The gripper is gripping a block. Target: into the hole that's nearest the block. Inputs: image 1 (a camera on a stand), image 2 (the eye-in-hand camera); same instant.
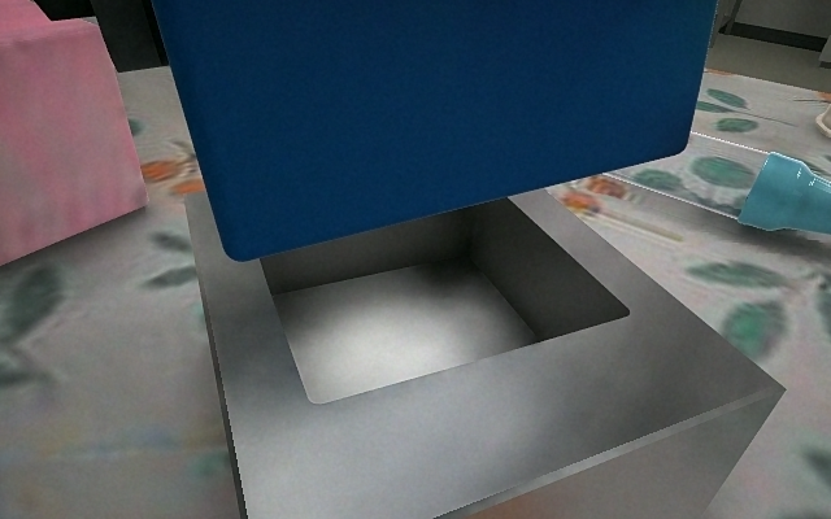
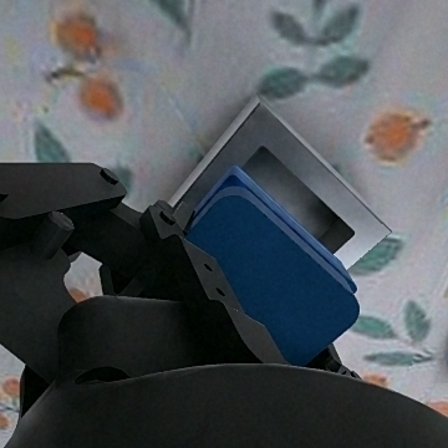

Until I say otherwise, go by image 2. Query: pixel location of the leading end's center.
(240, 267)

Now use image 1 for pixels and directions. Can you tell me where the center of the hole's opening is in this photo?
(418, 255)

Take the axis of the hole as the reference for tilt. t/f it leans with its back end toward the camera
false

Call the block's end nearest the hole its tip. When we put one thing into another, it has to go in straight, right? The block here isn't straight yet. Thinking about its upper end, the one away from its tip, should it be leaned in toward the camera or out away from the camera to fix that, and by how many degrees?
In toward the camera, 2 degrees.

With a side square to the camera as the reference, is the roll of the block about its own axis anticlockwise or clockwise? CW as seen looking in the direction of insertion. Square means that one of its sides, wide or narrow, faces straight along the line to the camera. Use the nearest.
Anticlockwise

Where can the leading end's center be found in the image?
(398, 129)

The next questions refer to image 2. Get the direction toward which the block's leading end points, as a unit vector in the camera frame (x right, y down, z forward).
[0.06, -0.41, 0.91]

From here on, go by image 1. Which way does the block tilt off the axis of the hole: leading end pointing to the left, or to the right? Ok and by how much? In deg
Right, 6°

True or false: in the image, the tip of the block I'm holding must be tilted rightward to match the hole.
False

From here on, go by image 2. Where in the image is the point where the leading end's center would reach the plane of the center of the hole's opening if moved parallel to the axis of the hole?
(240, 237)

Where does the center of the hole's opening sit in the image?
(264, 238)

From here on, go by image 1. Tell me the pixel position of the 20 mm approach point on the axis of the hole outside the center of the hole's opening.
(424, 174)

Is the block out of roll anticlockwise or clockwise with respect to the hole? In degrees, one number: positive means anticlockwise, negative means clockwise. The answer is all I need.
0

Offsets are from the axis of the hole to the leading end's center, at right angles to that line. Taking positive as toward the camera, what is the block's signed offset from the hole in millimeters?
+11.3 mm

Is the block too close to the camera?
Yes.

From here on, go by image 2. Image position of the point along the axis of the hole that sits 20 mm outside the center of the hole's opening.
(266, 254)

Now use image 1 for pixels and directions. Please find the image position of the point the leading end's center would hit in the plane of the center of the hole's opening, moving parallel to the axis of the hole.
(392, 286)

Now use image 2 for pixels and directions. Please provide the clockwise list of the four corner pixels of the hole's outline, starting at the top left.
(261, 143), (357, 233), (267, 313), (176, 242)

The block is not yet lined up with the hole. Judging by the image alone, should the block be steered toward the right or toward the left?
Toward the right

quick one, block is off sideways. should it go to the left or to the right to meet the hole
to the right
